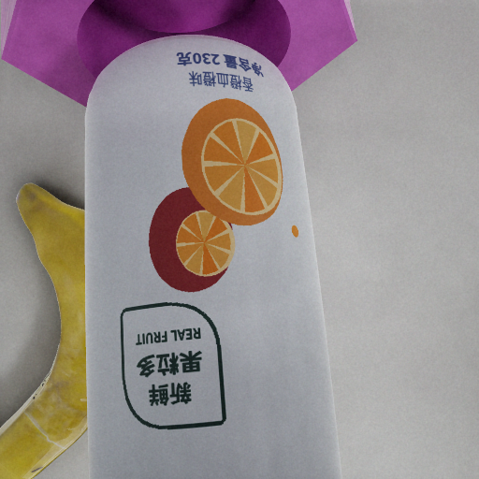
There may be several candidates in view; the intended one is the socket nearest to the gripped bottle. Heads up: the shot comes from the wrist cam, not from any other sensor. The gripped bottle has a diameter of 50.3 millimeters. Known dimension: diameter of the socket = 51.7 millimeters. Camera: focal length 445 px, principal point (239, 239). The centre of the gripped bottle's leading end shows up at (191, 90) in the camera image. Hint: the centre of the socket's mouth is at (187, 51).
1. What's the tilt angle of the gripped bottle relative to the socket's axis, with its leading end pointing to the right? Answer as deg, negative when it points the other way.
1.9
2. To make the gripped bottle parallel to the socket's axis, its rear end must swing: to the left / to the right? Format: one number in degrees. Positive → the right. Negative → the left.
1.9
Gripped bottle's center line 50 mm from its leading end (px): (204, 287)
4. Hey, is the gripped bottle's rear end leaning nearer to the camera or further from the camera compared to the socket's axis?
Nearer
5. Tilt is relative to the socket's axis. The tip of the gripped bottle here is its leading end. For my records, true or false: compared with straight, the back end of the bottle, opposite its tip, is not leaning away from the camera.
True
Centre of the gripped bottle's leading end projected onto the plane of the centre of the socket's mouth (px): (187, 58)
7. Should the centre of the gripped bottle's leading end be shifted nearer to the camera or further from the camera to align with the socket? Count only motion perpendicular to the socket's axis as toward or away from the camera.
Nearer
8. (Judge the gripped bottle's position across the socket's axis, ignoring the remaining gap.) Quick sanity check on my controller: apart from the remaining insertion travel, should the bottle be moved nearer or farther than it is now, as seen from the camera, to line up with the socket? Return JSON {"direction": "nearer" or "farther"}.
{"direction": "nearer"}
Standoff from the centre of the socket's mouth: 0.90 cm
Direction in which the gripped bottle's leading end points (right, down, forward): [-0.09, -0.96, 0.26]
